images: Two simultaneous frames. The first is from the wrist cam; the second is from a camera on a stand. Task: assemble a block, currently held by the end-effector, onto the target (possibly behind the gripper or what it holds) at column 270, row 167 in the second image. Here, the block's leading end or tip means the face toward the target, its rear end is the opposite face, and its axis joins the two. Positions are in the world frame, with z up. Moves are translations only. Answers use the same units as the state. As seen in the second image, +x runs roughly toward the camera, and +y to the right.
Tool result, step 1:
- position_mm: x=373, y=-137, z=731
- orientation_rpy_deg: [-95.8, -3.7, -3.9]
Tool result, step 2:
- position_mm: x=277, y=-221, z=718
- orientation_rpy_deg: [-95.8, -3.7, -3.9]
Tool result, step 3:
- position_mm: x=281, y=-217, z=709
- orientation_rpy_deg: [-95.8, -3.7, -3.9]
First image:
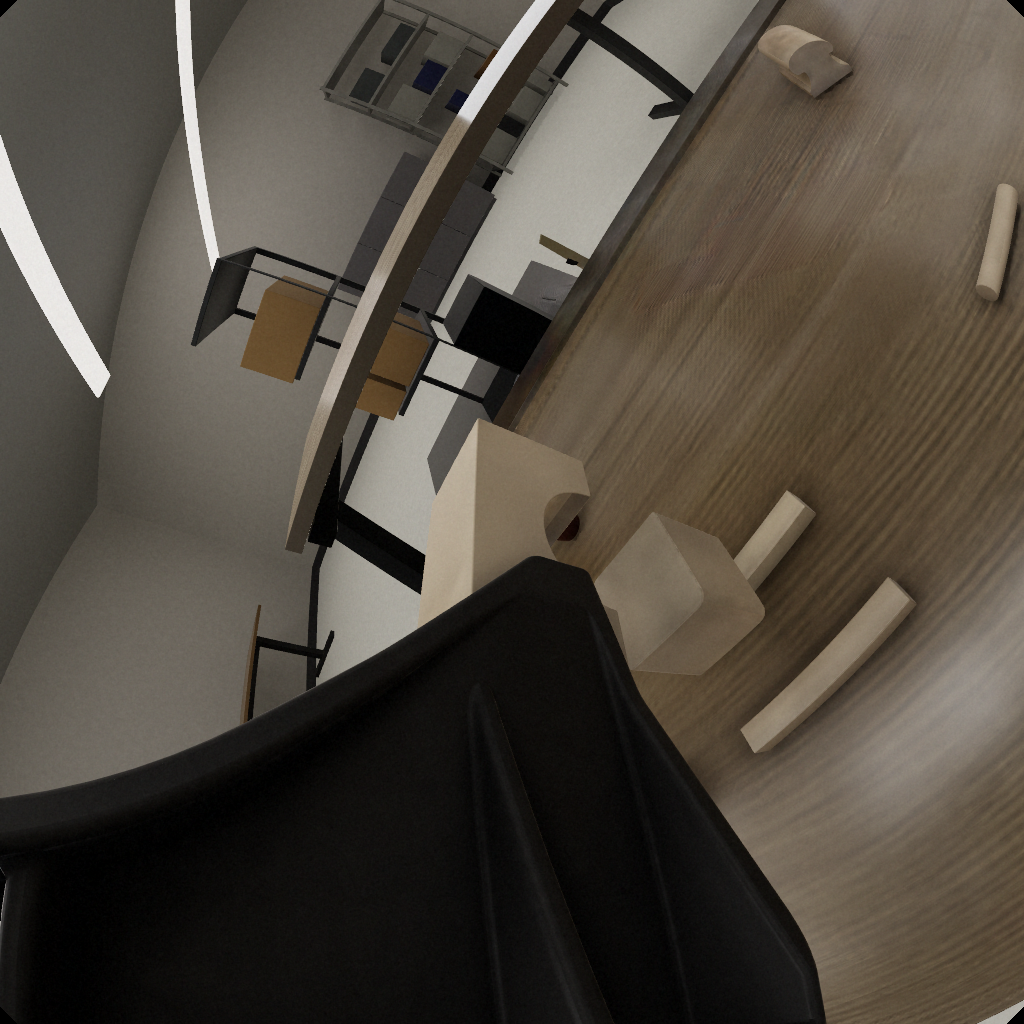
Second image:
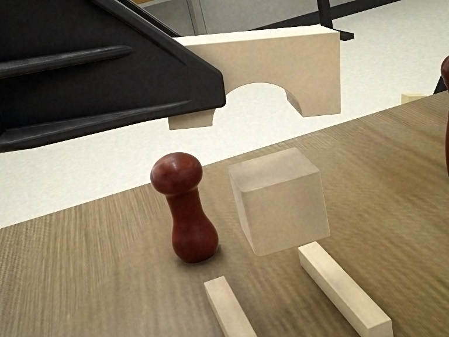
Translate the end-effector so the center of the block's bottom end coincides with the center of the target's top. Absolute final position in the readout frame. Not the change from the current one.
x=284, y=-214, z=686

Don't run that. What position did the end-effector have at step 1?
x=373, y=-137, z=731
